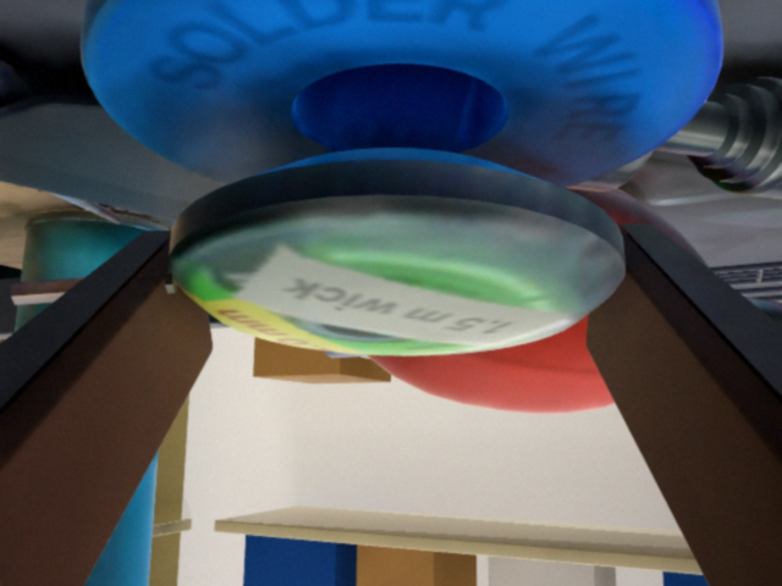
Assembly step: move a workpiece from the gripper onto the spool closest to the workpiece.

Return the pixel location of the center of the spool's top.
(400, 119)
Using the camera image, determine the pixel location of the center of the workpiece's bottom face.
(396, 222)
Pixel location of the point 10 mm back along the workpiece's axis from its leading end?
(395, 307)
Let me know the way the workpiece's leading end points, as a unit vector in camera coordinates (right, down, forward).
[0.02, -0.95, 0.30]
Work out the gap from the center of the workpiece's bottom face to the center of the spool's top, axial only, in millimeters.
6.3 mm
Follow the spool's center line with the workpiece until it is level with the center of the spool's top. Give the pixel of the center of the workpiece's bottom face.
(397, 170)
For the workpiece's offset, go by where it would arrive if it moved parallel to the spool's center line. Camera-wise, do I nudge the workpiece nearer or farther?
nearer
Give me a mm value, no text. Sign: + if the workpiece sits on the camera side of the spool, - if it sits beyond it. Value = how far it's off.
-13.3
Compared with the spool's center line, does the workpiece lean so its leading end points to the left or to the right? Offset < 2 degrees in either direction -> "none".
none
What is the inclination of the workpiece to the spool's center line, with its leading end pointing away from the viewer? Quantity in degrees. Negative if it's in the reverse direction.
6.3
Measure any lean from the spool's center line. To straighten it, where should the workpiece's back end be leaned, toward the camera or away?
It should be leaned away from the camera.
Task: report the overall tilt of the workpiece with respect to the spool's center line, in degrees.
6.3 degrees
